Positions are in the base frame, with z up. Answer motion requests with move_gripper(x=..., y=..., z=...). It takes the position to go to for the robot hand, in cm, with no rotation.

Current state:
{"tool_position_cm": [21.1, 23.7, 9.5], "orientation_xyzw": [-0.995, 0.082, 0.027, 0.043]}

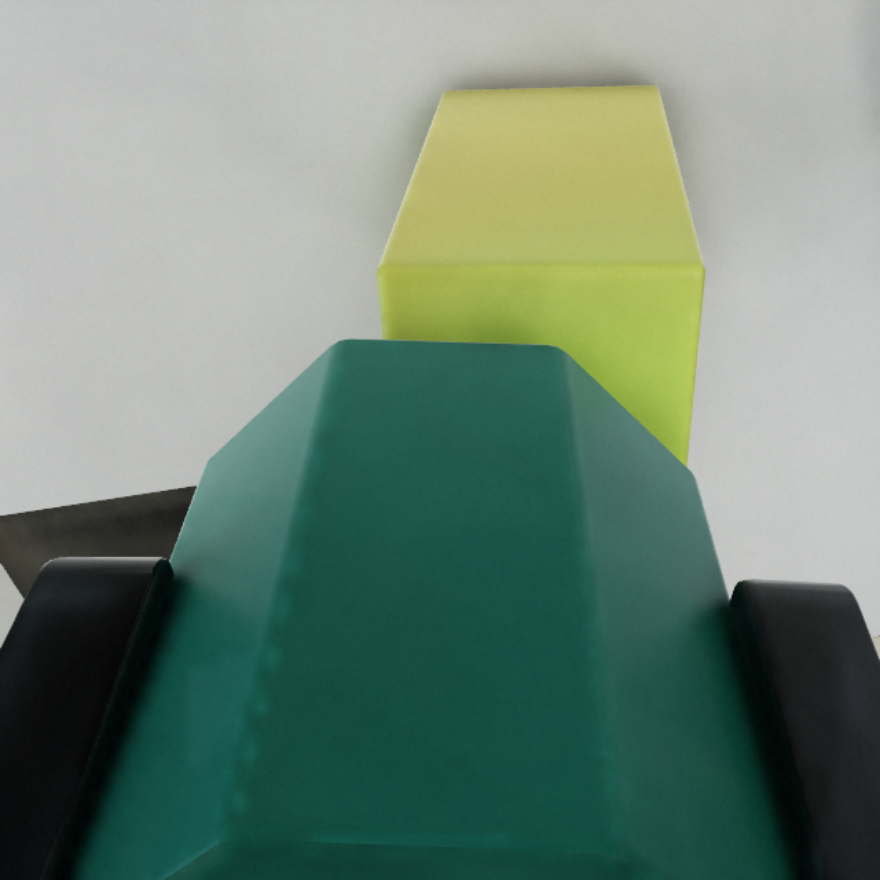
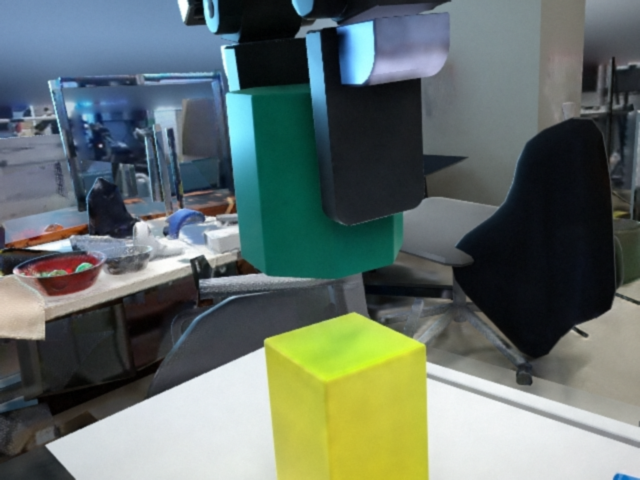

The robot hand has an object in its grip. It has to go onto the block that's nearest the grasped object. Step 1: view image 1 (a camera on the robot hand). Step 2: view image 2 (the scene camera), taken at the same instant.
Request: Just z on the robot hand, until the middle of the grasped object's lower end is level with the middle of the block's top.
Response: move_gripper(x=21.1, y=23.7, z=7.3)
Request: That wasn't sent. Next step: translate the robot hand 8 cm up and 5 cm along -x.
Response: move_gripper(x=16.1, y=23.7, z=17.5)
